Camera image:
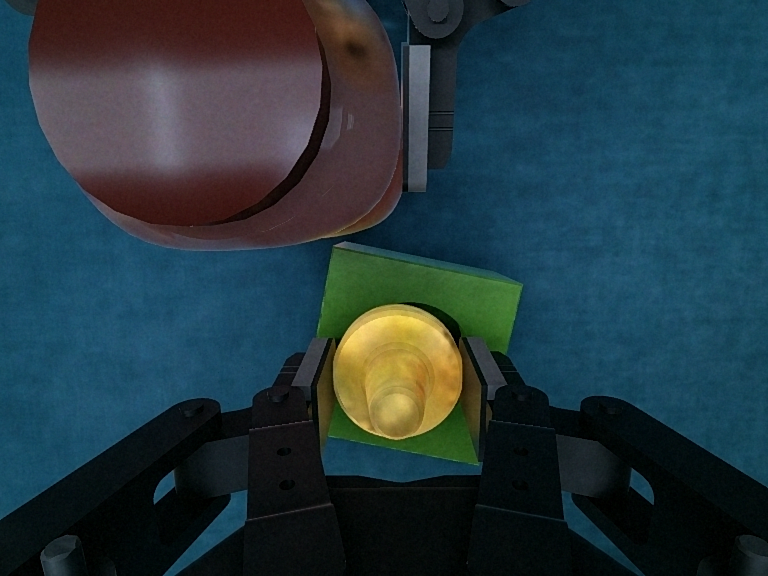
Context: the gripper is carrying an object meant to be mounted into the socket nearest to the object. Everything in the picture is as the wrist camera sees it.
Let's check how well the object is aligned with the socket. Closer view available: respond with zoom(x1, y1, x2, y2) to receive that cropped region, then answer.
zoom(260, 240, 510, 490)
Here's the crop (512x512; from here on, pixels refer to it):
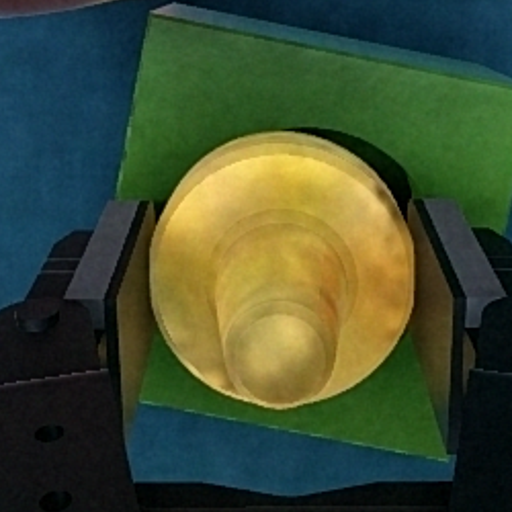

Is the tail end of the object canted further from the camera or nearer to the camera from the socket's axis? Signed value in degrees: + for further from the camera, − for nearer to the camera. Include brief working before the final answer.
Leading end at (281, 254)
30 mm back along its center line: (281, 307)
If it were straight, that would be at (285, 318)
The difference has a component of 11.2 px nearer to the camera
At about 7.03 px/mm, that's 11.2 / 7.03 = 1.6 mm
Its tail end leans asin(1.6 / 30) = 3° that way, so its leading end points further from the camera
Final answer: -3

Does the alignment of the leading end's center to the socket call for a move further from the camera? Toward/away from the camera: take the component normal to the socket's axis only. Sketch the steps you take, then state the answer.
Leading end at (281, 254), socket at (307, 255)
Gap along the axis ≈ 1.5 mm
Pushed straight in, it lands at (281, 251)
Its miss has a component of 6.8 px nearer to the camera
Scale that way ≈ 5.74 px/mm
Offset = 6.8 / 5.74 = 1.2 mm
Final answer: yes

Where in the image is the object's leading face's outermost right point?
(406, 241)

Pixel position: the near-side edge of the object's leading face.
(267, 130)

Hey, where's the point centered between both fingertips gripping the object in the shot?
(281, 269)

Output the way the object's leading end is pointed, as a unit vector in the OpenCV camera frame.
[0.03, -0.08, 1.00]

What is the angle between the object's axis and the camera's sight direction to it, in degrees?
14°
